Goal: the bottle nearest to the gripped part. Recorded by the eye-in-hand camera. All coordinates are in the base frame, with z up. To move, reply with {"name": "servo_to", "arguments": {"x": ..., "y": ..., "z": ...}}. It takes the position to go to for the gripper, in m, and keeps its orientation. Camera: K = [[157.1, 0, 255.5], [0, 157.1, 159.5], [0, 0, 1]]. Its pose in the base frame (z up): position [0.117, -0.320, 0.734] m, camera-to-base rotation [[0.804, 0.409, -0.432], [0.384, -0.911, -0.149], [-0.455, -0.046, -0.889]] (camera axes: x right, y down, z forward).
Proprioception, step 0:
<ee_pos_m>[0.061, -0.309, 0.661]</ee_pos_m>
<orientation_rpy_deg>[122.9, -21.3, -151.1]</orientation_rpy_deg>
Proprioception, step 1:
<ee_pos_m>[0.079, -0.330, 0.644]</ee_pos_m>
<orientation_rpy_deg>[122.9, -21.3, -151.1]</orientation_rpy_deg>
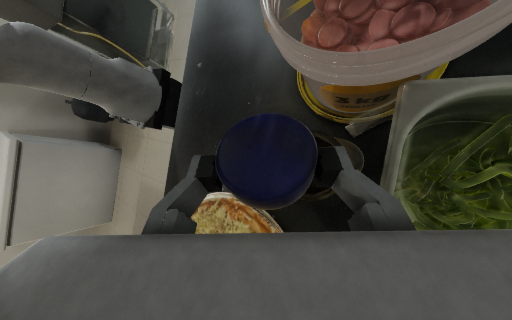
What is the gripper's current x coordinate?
0.079 m
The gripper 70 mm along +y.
{"name": "servo_to", "arguments": {"x": 0.079, "y": -0.260, "z": 0.644}}
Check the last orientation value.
[122.9, -21.3, -151.1]
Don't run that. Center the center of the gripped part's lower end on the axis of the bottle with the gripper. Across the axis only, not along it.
{"name": "servo_to", "arguments": {"x": 0.096, "y": -0.321, "z": 0.644}}
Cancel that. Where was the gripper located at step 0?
[0.061, -0.309, 0.661]
